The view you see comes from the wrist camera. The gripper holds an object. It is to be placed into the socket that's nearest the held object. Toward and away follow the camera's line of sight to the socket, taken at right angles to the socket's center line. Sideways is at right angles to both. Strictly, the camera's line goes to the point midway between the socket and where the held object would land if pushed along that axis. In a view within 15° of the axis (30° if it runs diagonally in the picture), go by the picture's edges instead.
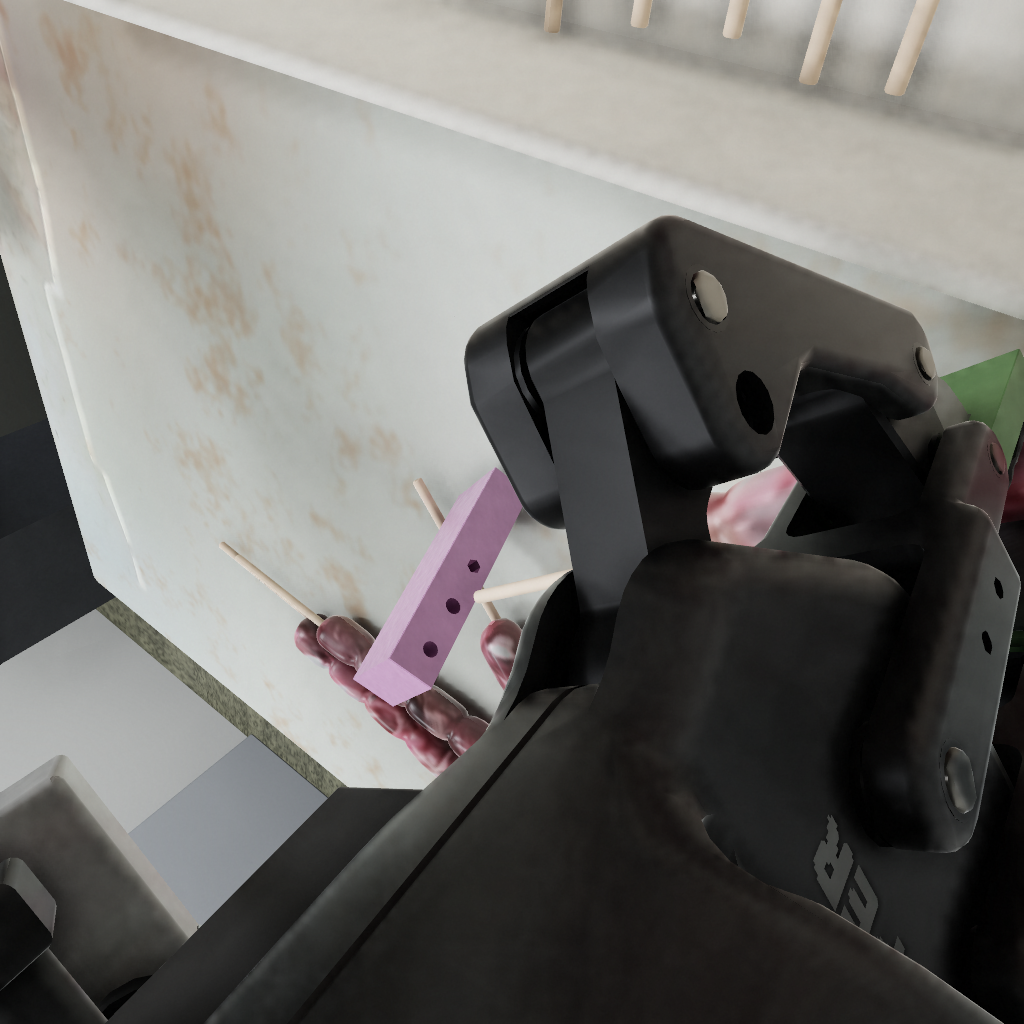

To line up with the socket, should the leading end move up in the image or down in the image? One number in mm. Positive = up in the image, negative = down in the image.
+2
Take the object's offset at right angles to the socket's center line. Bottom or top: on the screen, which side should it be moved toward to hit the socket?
top
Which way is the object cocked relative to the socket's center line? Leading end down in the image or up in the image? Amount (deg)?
10° up
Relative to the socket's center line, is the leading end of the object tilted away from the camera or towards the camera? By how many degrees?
2° towards
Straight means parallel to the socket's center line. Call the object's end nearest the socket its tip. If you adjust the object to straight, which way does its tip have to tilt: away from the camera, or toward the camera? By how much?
Away from the camera, 2 degrees
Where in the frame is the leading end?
(477, 597)
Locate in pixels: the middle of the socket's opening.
(453, 606)
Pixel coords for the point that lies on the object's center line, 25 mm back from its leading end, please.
(529, 584)
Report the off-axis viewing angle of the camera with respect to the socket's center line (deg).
35
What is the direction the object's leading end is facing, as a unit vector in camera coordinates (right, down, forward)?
[-0.65, 0.23, 0.73]
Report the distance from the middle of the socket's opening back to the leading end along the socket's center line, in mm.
15
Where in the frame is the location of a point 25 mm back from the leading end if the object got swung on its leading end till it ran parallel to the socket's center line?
(521, 571)
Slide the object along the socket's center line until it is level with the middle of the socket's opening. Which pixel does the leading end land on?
(454, 610)
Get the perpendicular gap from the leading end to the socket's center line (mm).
2
